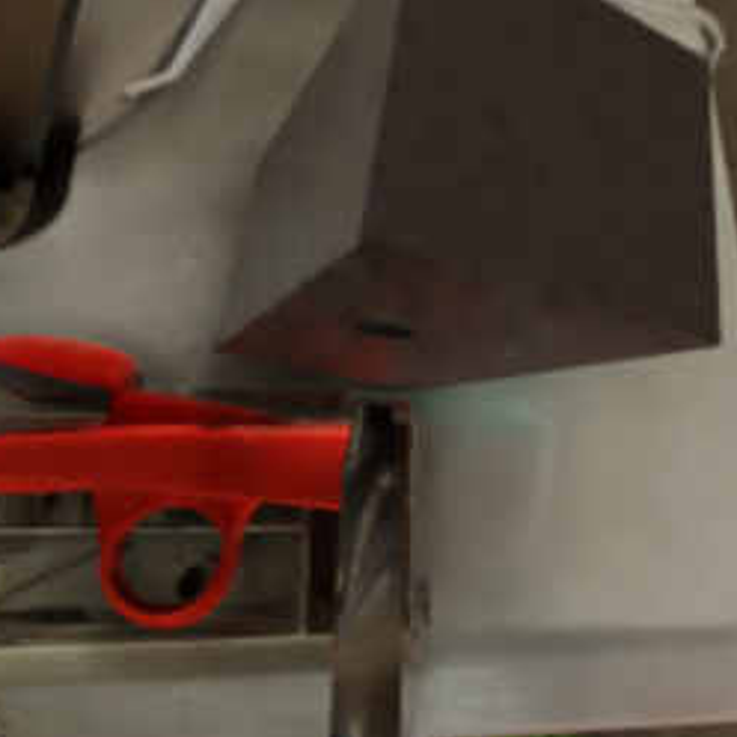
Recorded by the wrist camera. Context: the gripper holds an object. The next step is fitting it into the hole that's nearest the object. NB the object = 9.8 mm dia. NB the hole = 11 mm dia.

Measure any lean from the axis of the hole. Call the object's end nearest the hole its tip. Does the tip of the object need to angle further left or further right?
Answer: Further right
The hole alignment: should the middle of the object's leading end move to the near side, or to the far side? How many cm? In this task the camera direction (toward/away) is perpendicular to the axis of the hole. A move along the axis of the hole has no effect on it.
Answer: Can't tell exactly from this view: somewhere between 0.60 cm to the near side and 0.50 cm to the far side. I'd look again from closer, or from another side.
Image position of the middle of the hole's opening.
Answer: (384, 330)
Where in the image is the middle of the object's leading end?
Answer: (374, 406)
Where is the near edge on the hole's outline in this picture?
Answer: (385, 323)
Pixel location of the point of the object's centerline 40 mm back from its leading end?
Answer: (366, 689)
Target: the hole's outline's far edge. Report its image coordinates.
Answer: (383, 337)
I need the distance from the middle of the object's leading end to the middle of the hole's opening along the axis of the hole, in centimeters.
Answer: 1.32 cm
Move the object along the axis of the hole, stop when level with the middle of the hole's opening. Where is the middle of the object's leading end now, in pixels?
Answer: (385, 329)
